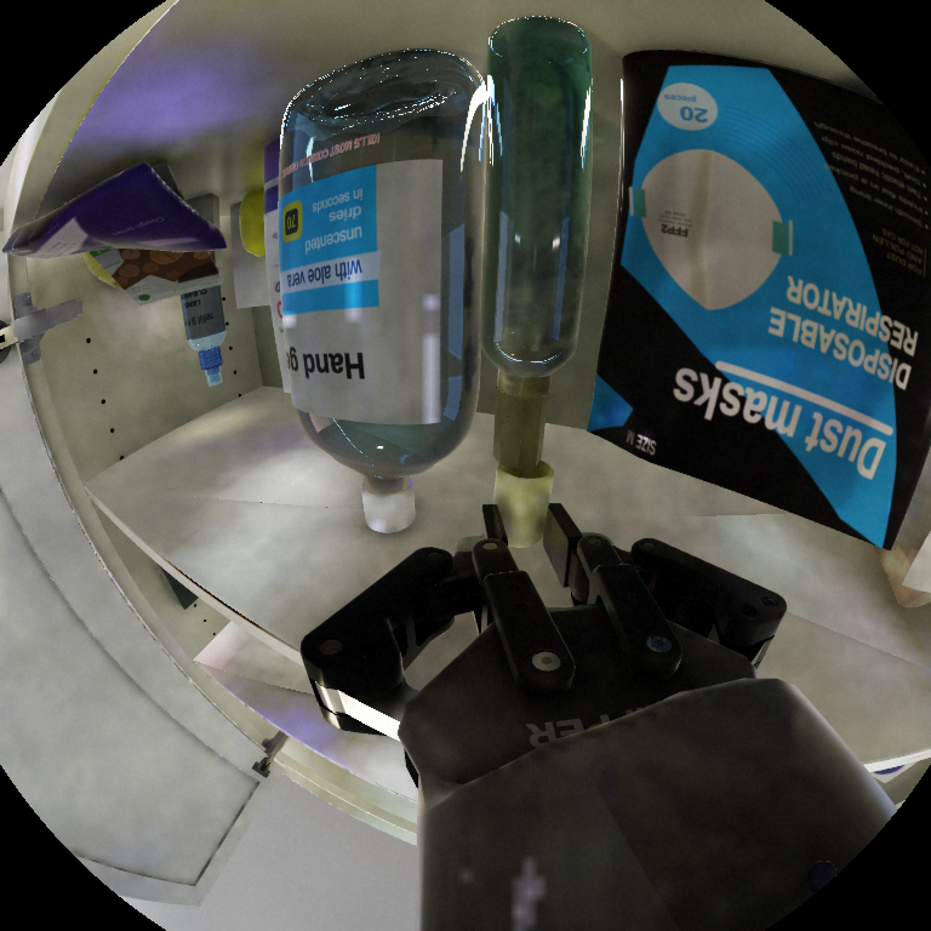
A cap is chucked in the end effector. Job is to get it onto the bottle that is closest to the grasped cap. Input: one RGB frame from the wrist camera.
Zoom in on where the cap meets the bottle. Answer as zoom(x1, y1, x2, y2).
zoom(440, 430, 580, 570)
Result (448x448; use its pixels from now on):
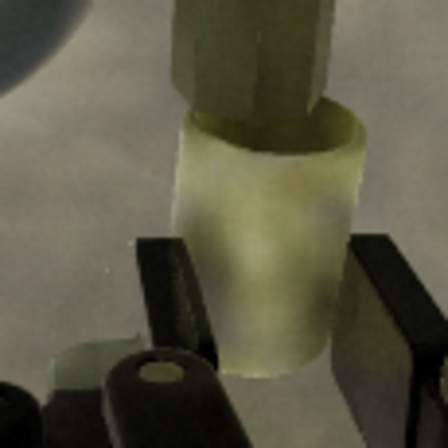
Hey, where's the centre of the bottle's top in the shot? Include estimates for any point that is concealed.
x=248, y=85
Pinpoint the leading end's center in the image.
x=276, y=117
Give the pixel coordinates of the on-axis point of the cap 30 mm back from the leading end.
x=254, y=306
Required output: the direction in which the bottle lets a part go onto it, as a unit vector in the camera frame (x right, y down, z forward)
[0.00, -0.87, -0.49]
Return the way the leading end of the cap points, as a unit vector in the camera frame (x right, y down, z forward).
[0.03, -0.91, -0.42]
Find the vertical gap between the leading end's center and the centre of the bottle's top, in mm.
3.0 mm
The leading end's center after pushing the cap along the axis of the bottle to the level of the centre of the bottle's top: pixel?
x=278, y=97
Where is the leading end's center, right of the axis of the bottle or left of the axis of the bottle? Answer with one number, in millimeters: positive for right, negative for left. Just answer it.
4.1
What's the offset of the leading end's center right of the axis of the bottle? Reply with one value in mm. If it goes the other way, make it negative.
4.1
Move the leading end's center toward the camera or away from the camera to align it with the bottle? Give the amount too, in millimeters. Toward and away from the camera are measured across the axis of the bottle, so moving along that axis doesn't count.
Away, 2.6 mm
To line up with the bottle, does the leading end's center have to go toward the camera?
No
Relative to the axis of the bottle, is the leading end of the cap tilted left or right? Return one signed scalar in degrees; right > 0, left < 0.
1
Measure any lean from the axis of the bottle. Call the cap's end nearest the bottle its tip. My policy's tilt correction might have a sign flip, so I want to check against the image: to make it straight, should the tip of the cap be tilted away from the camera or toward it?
The tip should be tilted toward the camera.
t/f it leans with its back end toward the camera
true
